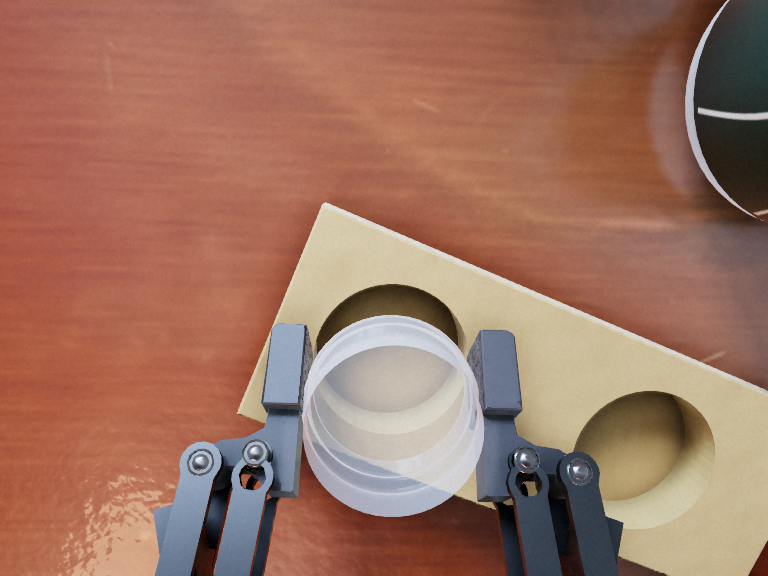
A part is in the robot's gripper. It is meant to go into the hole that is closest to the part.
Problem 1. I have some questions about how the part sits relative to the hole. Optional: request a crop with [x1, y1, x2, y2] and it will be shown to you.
[150, 260, 460, 570]
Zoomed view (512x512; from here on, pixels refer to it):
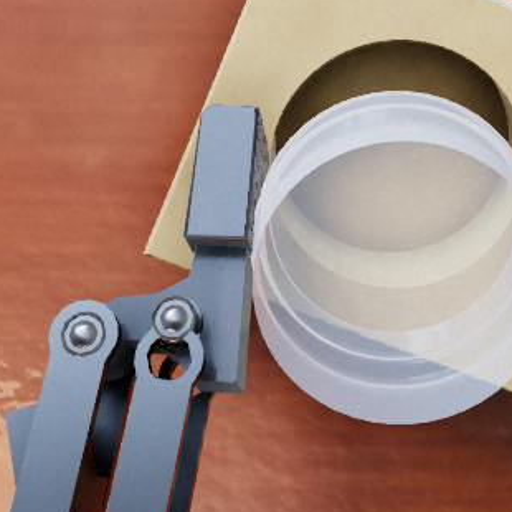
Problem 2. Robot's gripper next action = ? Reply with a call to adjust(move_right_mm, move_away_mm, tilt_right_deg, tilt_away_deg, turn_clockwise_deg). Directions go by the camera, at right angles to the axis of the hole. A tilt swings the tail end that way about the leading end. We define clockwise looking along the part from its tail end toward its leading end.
adjust(2.0, -3.1, 2, 0, 0)
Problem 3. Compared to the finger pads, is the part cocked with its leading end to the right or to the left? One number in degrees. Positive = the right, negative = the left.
-1
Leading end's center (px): [395, 214]
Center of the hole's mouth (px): [398, 166]
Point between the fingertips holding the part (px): [399, 159]
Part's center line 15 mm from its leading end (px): [399, 255]
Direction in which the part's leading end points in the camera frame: [-0.03, -0.17, 0.99]
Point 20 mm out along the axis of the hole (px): [409, 210]
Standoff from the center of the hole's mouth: 11.6 mm
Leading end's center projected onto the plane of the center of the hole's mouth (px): [390, 188]
